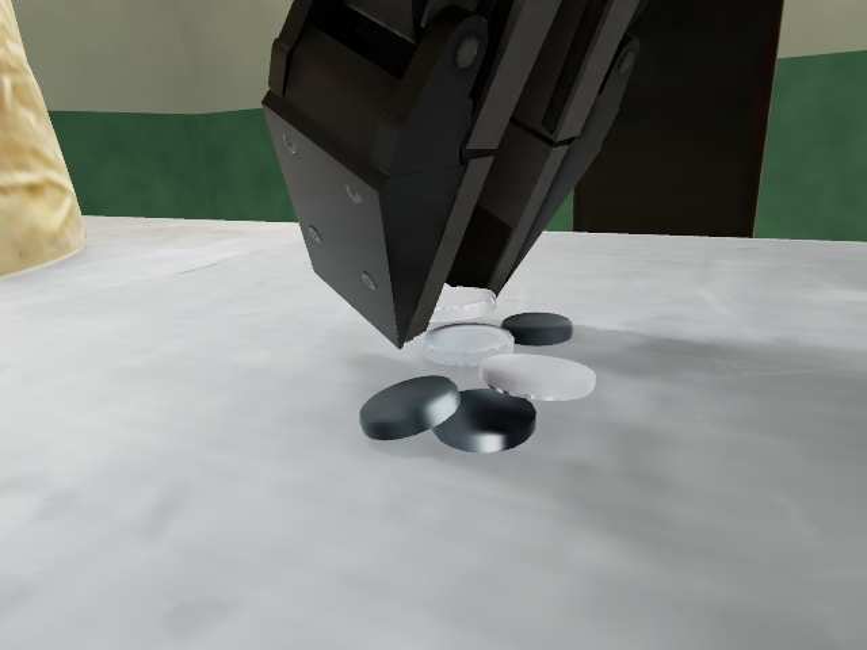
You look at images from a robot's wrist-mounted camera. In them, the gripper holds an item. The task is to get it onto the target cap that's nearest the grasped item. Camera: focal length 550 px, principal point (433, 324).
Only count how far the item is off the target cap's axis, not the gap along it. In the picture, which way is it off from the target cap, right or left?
left
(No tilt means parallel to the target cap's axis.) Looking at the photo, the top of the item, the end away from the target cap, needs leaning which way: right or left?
right
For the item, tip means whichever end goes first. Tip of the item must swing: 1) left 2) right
1
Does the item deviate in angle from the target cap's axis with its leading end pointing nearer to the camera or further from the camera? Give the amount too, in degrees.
2.6° nearer
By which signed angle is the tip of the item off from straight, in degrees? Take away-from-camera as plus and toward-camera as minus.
-2.6°
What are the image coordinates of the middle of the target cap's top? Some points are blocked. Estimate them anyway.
(467, 335)
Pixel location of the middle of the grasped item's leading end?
(448, 309)
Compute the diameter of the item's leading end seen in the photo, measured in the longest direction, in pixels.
95
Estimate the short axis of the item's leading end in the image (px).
23
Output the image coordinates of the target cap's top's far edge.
(465, 321)
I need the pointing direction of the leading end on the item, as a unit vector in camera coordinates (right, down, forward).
[0.09, 0.96, 0.27]
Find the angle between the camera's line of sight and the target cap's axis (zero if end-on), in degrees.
70.4
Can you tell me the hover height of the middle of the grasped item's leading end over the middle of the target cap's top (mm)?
6.1
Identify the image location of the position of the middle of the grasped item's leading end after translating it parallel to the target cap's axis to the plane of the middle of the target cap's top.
(450, 337)
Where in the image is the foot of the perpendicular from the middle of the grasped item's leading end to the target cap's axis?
(466, 307)
